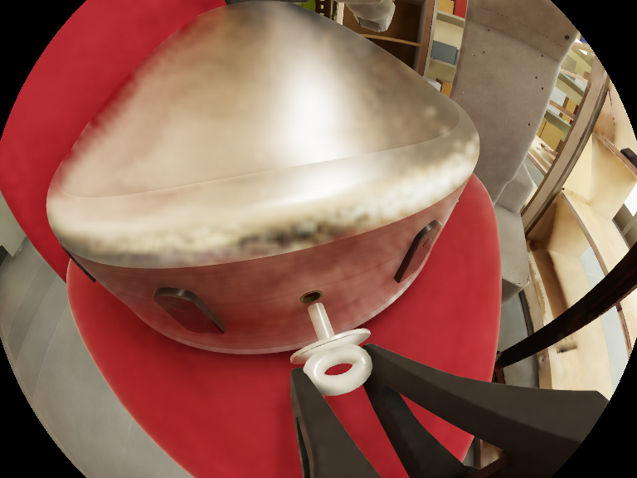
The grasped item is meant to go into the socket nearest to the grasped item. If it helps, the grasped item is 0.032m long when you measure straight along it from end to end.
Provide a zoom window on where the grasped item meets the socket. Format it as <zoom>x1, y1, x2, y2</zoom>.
<zoom>200, 240, 350, 390</zoom>
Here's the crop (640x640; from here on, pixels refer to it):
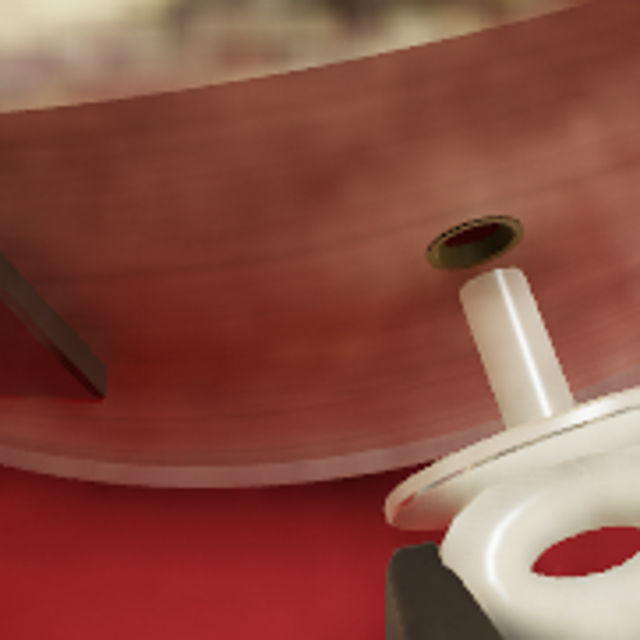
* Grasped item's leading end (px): [491, 284]
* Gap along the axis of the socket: 1.5 mm
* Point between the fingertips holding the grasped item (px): [557, 541]

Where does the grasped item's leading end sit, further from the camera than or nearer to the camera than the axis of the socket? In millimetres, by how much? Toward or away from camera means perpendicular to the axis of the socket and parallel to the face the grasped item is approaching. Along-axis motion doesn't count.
4.9 mm further

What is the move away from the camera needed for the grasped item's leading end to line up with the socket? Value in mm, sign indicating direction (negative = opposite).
-4.9
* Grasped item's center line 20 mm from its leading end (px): [577, 510]
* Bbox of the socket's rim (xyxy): [437, 225, 513, 266]
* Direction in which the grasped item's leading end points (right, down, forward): [-0.33, -0.73, 0.60]
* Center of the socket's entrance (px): [475, 246]
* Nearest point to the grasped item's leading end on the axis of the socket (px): [481, 263]
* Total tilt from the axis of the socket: 1°
